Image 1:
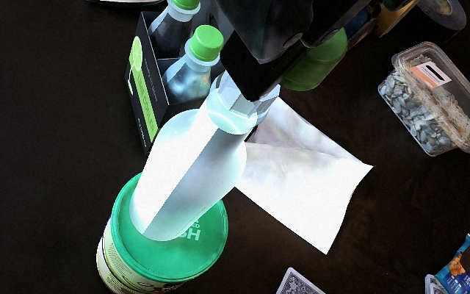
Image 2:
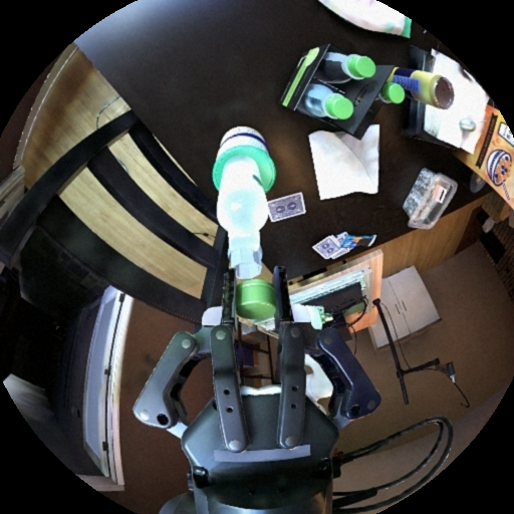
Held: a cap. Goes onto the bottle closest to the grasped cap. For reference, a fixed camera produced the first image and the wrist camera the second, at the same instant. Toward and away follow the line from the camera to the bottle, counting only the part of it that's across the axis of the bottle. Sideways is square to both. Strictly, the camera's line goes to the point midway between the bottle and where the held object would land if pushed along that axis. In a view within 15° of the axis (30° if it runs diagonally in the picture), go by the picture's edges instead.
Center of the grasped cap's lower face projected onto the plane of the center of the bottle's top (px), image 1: (272, 81)
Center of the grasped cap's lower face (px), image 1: (290, 58)

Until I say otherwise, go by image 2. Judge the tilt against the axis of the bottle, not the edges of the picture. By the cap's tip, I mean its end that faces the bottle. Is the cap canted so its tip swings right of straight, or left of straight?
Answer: Right

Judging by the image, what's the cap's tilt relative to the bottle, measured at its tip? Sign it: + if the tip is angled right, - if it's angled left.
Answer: 3°
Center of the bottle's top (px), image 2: (246, 270)
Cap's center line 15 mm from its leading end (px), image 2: (255, 310)
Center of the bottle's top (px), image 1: (255, 76)
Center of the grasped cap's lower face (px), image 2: (255, 290)
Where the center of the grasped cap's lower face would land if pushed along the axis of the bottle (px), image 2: (253, 273)

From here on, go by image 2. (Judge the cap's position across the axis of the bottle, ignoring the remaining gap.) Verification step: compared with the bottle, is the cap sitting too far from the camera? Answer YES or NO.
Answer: YES
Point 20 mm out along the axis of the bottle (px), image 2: (247, 295)
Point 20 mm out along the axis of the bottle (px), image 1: (281, 41)
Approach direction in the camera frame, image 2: [-0.09, -0.77, 0.64]

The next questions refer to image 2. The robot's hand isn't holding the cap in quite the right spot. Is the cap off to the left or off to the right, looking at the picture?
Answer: It's off to the right.

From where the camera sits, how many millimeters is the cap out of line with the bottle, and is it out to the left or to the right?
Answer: 5.0 mm, to the right
